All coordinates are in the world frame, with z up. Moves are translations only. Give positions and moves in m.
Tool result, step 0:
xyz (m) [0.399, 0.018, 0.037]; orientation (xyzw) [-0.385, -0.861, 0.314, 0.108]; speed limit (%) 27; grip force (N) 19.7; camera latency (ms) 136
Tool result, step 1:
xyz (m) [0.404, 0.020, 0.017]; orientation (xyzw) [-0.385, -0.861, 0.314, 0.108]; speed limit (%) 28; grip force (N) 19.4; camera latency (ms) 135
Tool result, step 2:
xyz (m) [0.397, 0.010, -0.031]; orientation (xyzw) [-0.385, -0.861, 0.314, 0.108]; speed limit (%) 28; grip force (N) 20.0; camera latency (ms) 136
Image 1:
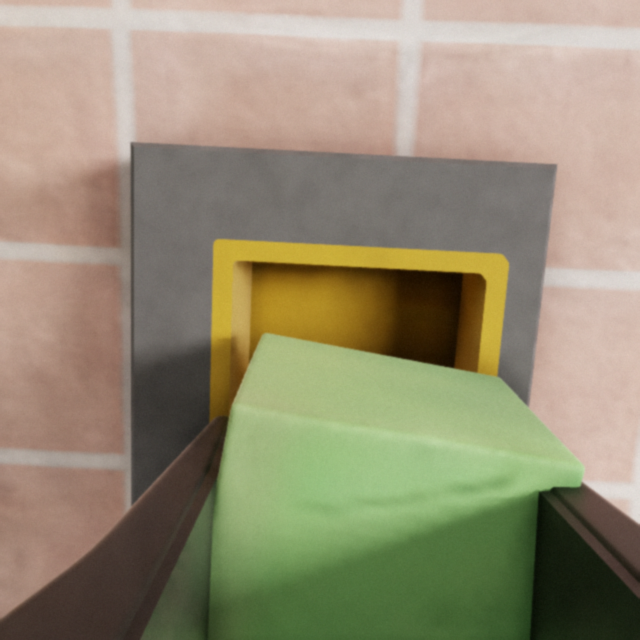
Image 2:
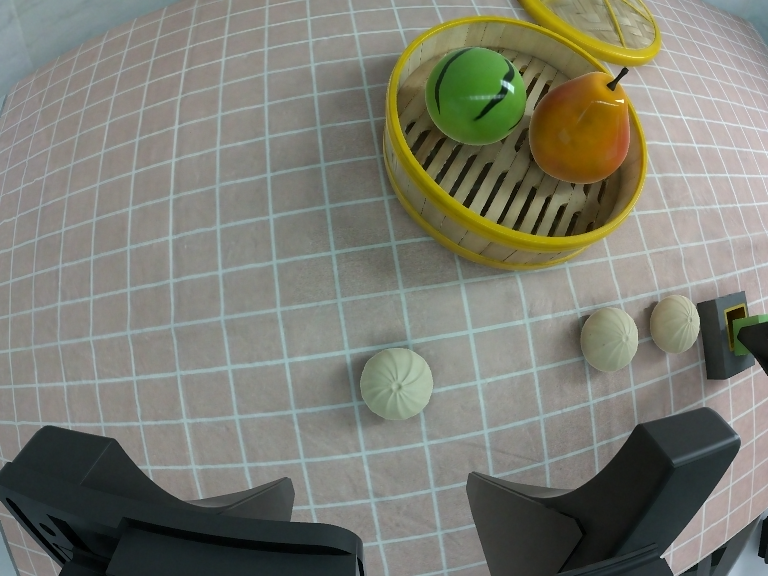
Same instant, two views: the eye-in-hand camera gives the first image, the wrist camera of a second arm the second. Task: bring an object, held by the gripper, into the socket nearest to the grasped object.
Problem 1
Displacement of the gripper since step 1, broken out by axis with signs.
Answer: [-0.007, -0.010, -0.048]
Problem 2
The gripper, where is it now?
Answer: [0.397, 0.010, -0.031]
